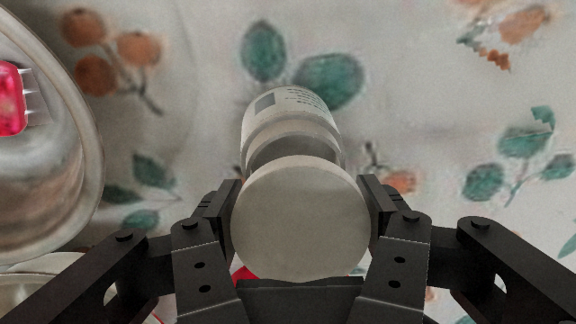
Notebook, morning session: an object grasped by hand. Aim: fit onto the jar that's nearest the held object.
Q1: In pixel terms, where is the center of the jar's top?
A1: [295, 175]

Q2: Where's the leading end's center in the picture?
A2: [300, 216]

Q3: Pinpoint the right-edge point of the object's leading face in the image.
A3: [365, 207]

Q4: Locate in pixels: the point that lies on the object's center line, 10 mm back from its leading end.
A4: [300, 229]

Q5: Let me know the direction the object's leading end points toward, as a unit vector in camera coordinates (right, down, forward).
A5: [0.03, -0.33, 0.94]

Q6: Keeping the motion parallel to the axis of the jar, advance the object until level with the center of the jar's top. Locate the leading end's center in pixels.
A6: [295, 188]

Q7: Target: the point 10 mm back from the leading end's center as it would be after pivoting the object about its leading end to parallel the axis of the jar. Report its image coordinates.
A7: [303, 234]

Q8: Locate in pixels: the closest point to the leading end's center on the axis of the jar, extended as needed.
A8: [301, 203]

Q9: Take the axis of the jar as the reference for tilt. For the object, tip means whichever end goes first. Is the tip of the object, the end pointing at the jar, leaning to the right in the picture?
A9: Yes

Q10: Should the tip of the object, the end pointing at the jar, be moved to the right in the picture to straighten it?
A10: No

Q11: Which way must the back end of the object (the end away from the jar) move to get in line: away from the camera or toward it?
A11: Away from the camera

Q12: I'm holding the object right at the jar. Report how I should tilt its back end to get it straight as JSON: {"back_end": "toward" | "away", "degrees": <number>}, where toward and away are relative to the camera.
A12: {"back_end": "away", "degrees": 13}

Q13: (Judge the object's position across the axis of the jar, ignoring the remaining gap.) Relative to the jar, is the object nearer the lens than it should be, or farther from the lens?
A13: Farther

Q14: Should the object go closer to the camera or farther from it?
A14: Closer

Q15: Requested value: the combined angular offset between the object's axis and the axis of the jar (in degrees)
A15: 14
